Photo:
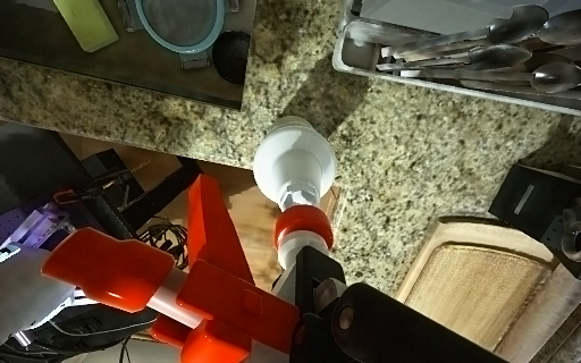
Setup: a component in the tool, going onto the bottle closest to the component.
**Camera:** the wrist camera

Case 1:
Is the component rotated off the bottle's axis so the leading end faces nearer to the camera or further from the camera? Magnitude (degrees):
nearer, 4 deg
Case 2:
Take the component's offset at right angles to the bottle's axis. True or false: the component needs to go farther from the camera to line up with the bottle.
False
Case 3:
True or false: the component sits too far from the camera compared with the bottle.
True
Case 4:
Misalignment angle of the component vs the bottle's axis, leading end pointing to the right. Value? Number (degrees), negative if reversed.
1
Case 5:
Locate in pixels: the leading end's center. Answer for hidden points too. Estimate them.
(302, 228)
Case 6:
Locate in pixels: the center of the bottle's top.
(300, 206)
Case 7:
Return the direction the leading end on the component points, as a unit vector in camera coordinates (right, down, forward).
[-0.01, -0.41, 0.91]
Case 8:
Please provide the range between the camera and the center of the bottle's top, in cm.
16.1 cm
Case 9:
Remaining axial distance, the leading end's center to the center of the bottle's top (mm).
20 mm
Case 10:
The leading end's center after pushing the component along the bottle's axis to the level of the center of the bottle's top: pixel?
(300, 212)
